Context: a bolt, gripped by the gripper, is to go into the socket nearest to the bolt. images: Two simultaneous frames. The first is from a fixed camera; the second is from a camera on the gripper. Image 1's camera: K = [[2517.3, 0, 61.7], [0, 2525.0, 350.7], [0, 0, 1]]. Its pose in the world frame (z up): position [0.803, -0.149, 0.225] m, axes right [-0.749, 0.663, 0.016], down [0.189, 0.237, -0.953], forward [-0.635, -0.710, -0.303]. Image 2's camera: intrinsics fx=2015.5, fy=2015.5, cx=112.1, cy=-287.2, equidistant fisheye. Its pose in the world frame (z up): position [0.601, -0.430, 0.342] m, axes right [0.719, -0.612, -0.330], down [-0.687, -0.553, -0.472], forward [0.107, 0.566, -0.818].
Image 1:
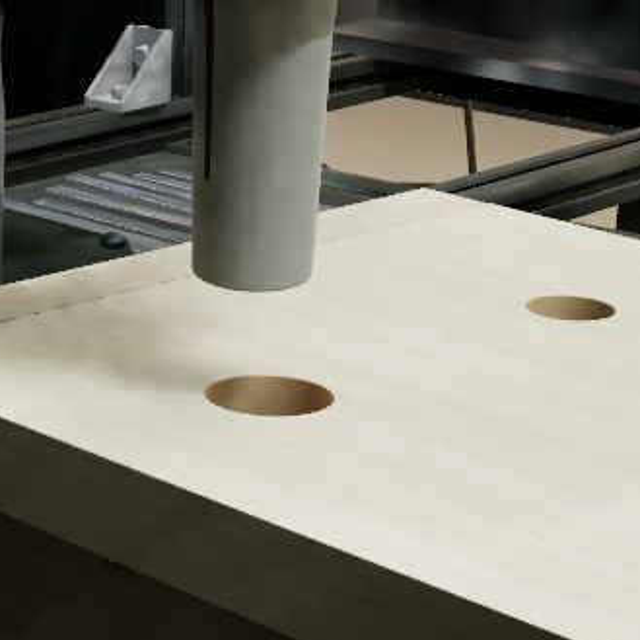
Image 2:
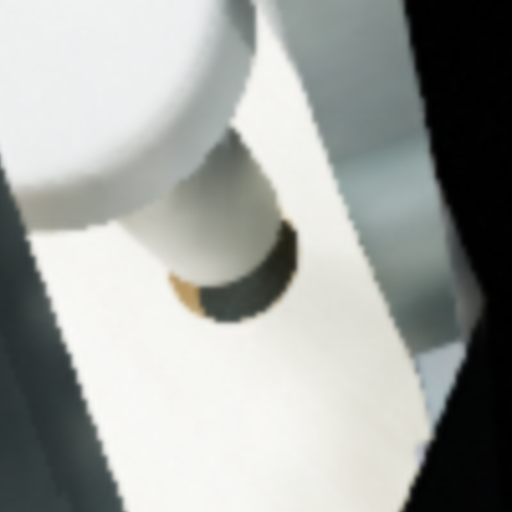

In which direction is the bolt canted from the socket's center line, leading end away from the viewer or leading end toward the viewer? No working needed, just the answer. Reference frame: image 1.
Away
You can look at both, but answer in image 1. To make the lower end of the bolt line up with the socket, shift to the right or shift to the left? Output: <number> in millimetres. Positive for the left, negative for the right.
-2.7
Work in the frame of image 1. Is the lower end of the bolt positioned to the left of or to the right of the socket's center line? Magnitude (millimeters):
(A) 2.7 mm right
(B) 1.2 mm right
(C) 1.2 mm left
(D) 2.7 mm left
D
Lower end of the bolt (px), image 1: (251, 271)
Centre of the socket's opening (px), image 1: (269, 395)
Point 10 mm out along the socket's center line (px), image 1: (272, 315)
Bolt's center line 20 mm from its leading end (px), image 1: (259, 109)
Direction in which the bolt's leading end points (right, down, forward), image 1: [-0.02, 0.92, 0.38]
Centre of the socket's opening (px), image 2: (231, 256)
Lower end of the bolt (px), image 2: (216, 221)
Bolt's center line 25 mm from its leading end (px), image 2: (141, 135)
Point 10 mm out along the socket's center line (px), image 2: (206, 234)
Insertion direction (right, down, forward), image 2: [0.33, 0.47, 0.82]
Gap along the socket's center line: 15.4 mm
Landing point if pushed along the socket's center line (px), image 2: (255, 255)
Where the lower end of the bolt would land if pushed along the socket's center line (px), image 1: (246, 394)
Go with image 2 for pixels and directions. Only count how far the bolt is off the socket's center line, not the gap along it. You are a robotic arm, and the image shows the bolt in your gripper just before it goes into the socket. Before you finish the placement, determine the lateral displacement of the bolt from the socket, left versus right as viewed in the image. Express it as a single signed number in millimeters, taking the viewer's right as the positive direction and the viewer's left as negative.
+2.7 mm
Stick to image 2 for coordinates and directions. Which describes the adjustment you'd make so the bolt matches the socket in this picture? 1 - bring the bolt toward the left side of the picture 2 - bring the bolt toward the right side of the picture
1
